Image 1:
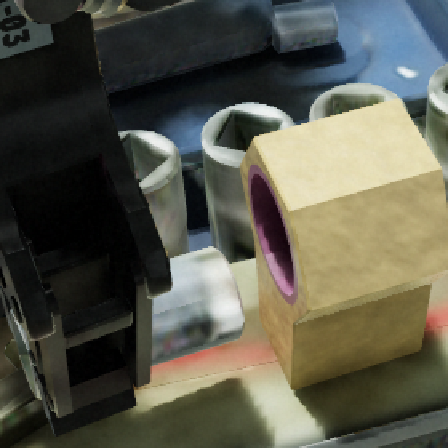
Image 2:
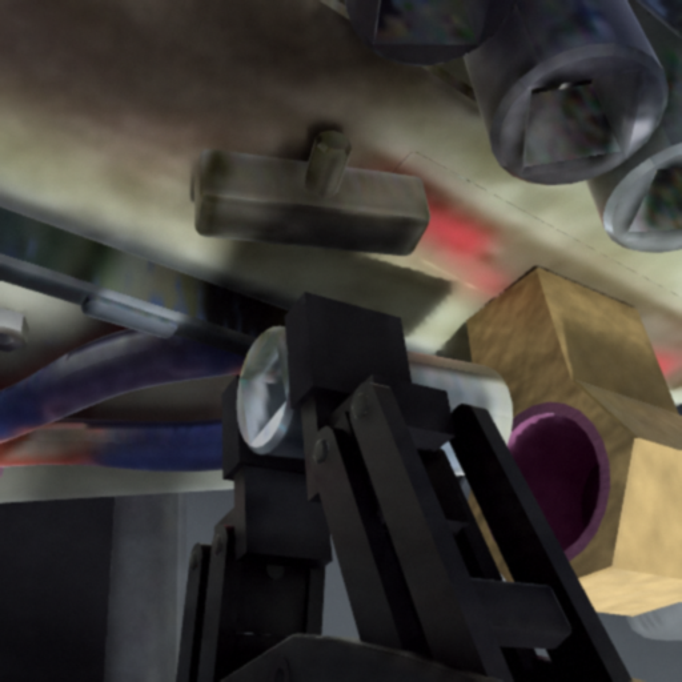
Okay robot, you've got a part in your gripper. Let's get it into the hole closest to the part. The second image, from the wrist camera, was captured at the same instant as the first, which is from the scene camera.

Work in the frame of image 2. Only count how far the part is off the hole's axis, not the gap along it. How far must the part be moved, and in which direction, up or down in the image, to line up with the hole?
8.5 mm down
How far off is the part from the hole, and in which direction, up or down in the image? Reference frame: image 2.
8.5 mm up
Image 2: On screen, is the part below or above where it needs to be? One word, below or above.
above
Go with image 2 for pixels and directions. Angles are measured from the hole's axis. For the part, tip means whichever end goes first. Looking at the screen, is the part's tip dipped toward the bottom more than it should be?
No
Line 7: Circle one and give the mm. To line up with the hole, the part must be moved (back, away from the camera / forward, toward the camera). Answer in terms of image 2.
Forward, toward the camera, 8.4 mm
